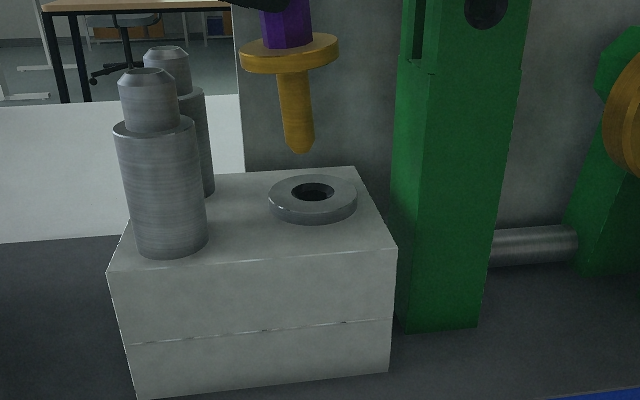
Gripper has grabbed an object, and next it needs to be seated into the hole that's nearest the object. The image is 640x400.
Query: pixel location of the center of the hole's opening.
(312,191)
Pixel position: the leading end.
(301,150)
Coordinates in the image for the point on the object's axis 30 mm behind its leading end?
(287,34)
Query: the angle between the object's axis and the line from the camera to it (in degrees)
66 degrees
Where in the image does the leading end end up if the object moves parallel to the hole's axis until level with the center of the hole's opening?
(303,198)
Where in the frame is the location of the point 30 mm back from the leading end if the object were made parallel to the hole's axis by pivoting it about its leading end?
(298,32)
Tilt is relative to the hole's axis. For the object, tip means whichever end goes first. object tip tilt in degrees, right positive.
5
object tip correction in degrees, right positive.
-5
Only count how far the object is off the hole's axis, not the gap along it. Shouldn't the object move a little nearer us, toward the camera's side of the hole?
No
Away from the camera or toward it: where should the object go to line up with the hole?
Away from it
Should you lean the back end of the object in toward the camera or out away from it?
away
